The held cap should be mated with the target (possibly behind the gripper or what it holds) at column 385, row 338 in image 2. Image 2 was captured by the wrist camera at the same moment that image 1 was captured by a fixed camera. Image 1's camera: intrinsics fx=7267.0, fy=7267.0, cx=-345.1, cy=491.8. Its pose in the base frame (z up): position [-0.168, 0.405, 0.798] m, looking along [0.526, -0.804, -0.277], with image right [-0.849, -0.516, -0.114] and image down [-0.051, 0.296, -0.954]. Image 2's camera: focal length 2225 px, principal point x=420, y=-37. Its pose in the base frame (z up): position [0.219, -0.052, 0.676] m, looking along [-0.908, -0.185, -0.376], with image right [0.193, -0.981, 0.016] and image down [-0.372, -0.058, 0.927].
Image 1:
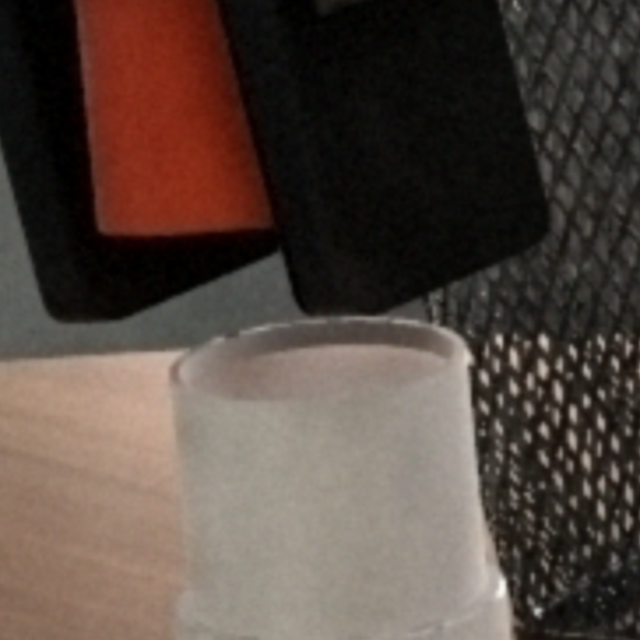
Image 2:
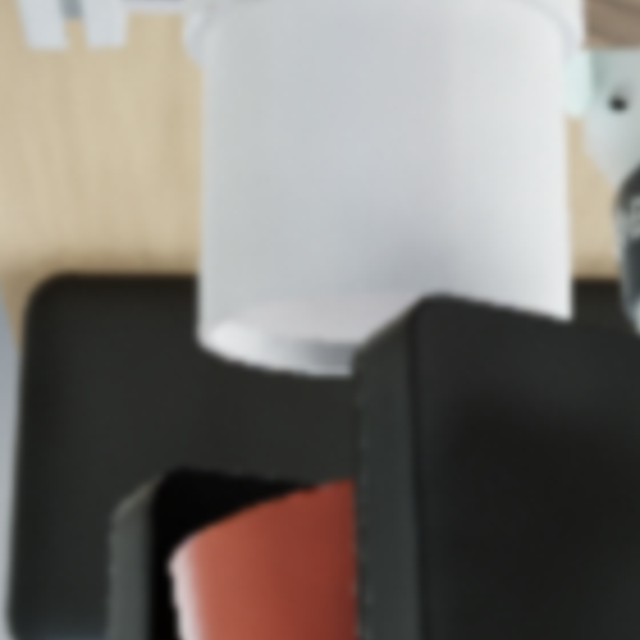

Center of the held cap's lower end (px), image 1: x=270, y=215
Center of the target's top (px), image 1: x=317, y=358
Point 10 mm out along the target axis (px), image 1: x=306, y=234
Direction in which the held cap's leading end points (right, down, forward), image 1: [0.11, 0.99, 0.10]
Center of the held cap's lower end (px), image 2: x=396, y=520
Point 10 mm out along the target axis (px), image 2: x=387, y=502
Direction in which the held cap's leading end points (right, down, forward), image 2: [-0.19, -0.88, 0.43]
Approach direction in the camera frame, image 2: [-0.02, -0.93, 0.38]
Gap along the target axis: 11 mm
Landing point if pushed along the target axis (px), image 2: x=394, y=327
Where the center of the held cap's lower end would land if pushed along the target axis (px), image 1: x=283, y=357
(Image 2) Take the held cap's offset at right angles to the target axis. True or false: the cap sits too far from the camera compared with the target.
False
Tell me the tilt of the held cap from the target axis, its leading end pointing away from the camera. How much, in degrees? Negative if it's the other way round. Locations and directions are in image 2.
4
